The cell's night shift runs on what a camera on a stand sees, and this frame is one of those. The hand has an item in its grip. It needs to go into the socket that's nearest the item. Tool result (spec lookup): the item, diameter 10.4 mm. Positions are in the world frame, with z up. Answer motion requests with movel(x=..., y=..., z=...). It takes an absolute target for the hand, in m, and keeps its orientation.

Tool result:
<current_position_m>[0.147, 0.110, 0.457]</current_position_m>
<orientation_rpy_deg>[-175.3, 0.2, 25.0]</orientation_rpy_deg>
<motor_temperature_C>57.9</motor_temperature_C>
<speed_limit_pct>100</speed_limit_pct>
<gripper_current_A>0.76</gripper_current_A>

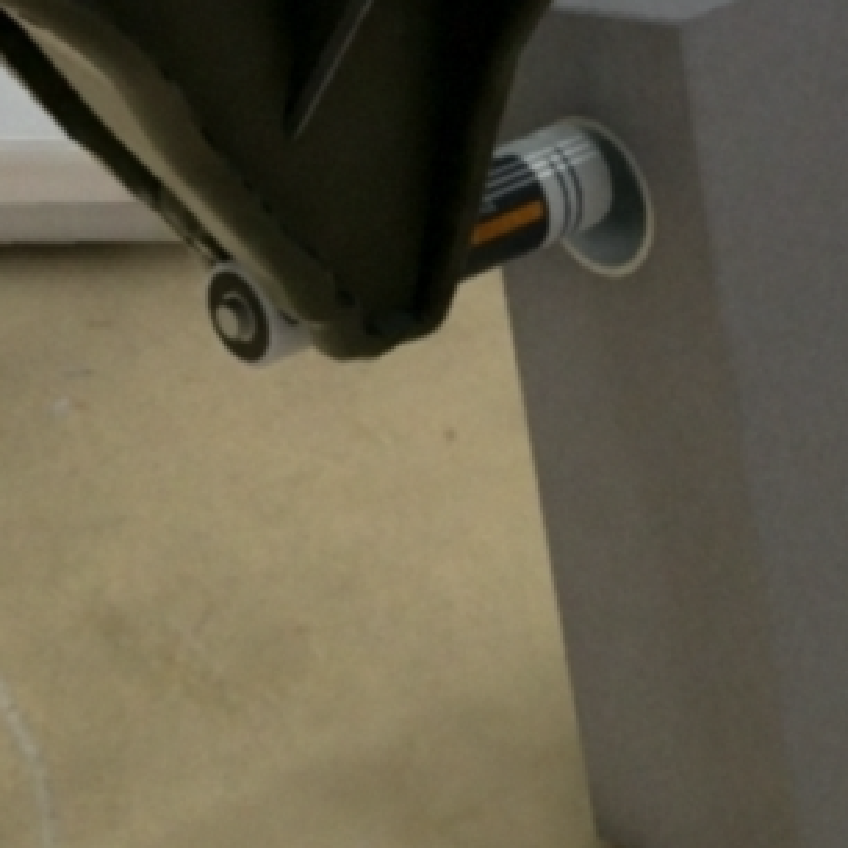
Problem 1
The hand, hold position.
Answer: movel(x=0.147, y=0.110, z=0.457)
